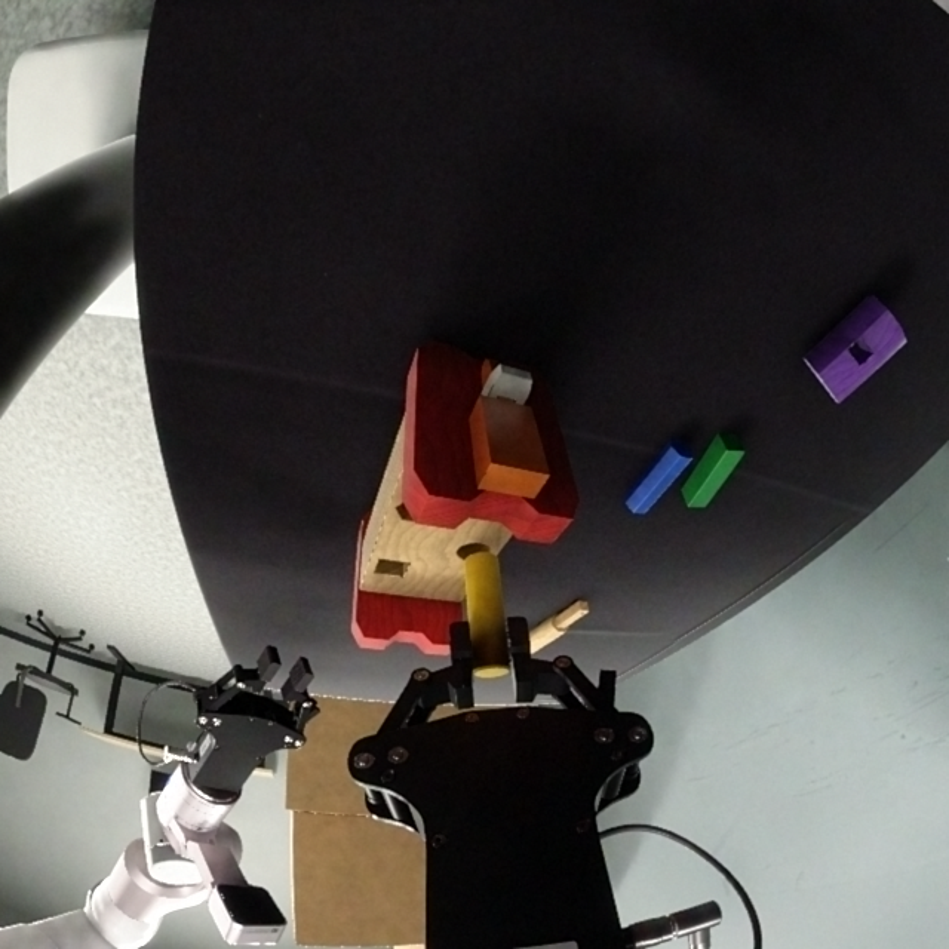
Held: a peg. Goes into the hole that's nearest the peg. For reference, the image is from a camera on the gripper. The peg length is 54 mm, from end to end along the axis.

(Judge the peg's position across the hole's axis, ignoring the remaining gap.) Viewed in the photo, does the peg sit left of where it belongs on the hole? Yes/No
No
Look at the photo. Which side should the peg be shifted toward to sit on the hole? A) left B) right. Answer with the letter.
A
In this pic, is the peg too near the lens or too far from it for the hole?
Too near
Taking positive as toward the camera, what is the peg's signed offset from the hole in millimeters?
+3 mm
